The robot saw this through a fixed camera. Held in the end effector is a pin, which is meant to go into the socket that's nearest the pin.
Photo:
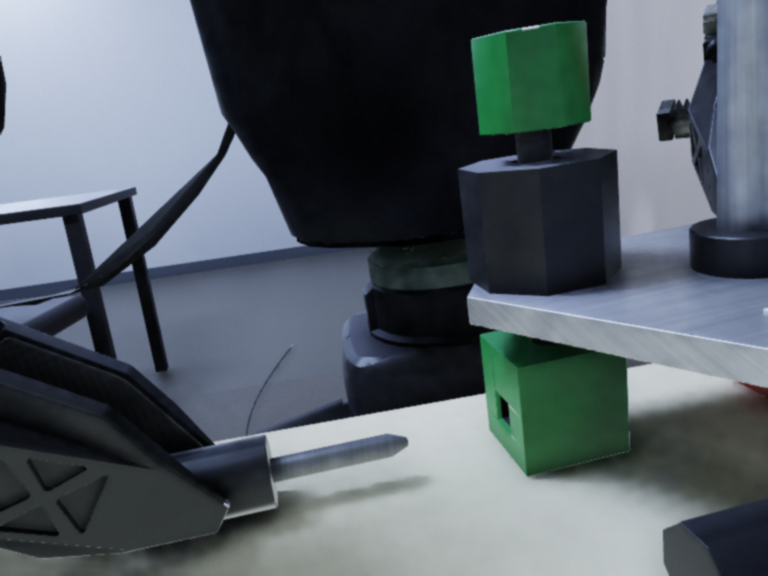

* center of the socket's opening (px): [504, 412]
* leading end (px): [407, 441]
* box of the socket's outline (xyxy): [497, 393, 510, 431]
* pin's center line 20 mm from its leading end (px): [316, 461]
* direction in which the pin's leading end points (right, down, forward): [0.97, -0.17, 0.14]
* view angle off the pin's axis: 82°
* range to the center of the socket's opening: 14.6 cm
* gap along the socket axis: 22.4 mm
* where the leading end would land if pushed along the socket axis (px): [506, 419]
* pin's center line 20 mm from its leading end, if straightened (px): [316, 462]
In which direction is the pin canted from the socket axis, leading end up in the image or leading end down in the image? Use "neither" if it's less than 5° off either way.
neither
